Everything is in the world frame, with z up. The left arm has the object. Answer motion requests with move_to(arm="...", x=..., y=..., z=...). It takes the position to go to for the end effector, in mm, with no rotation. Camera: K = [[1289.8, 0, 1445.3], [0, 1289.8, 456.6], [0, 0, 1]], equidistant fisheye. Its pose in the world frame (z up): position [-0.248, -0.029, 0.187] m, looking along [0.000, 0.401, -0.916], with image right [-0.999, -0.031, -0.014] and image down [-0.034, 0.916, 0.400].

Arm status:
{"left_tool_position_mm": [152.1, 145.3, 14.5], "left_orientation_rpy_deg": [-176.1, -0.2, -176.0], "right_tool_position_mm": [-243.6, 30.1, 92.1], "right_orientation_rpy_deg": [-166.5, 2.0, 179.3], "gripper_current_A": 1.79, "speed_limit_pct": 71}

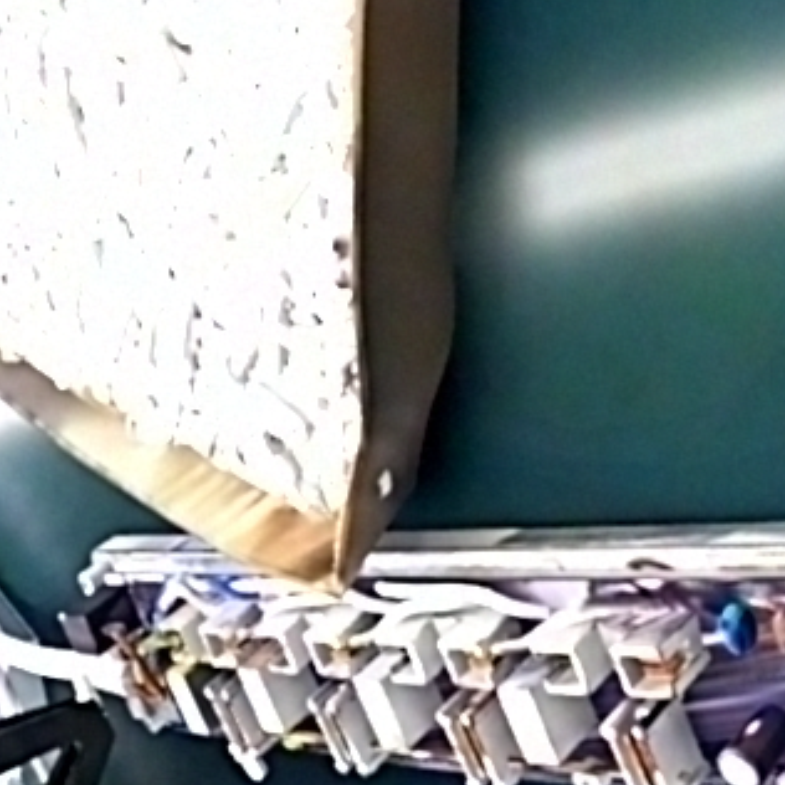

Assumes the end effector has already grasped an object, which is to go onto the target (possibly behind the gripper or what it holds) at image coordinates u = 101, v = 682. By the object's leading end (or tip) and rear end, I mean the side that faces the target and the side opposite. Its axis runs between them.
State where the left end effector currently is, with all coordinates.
[152.1, 145.3, 14.5]
